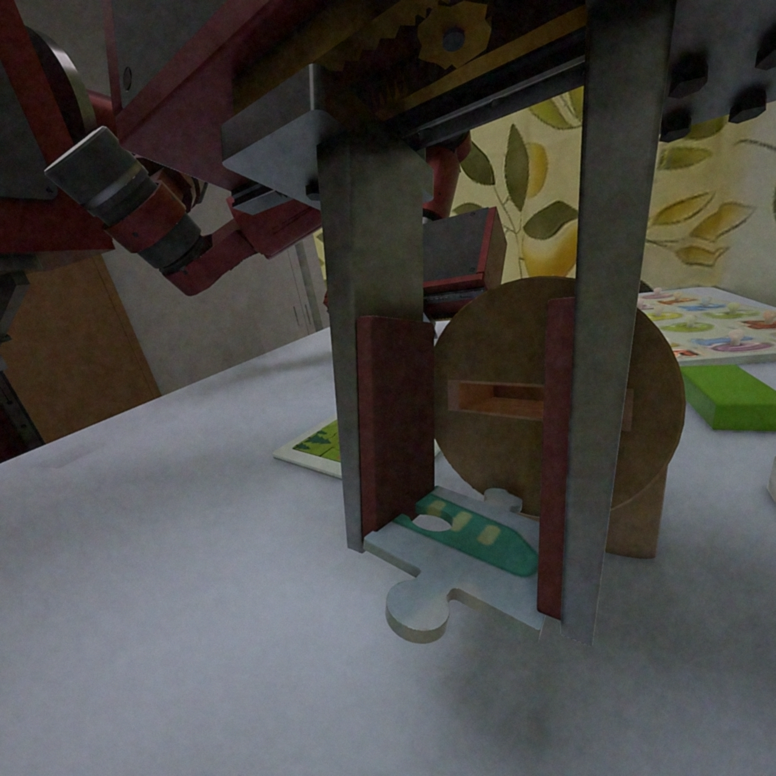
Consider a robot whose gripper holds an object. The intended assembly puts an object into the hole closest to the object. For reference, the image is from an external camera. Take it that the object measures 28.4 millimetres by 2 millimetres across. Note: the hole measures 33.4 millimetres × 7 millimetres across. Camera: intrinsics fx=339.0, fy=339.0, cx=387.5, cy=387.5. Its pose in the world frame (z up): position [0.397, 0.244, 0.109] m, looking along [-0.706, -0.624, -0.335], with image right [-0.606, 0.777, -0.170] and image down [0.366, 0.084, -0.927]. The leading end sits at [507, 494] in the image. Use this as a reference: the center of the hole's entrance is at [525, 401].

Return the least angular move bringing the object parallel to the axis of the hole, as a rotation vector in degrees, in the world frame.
[1, 2, -5]

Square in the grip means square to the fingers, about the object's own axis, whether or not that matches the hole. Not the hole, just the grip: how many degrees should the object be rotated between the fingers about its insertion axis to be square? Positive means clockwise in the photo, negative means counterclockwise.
-7°

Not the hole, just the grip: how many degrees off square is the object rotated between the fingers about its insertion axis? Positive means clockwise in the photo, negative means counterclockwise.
7°

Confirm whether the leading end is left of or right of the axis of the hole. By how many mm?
Left, 2.7 mm

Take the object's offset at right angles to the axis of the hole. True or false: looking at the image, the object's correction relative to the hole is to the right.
True

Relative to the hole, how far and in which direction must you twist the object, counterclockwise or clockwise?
Twist it 7° counterclockwise.

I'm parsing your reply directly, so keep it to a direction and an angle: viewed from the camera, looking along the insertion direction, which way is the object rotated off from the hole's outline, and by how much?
clockwise 7°

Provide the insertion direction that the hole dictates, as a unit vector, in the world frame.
[-0.97, 0.00, -0.26]

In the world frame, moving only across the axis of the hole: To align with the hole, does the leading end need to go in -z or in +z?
+z

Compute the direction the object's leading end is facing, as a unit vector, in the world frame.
[-0.95, -0.09, -0.29]

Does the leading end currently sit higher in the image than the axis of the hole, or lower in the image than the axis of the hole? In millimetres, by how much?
Lower, 23.1 mm

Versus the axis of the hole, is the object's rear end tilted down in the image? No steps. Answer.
No

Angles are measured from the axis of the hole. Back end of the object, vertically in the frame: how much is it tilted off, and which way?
2°, up
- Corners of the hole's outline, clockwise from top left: [458, 382], [613, 391], [611, 426], [458, 409]
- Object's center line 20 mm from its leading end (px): [479, 529]
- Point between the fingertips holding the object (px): [472, 543]
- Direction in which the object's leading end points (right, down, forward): [0.56, -0.08, 0.82]

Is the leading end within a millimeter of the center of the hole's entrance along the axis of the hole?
Yes
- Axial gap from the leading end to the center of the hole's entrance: 0.4 mm
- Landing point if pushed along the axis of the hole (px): [508, 493]
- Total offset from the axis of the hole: 23.3 mm
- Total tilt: 5°
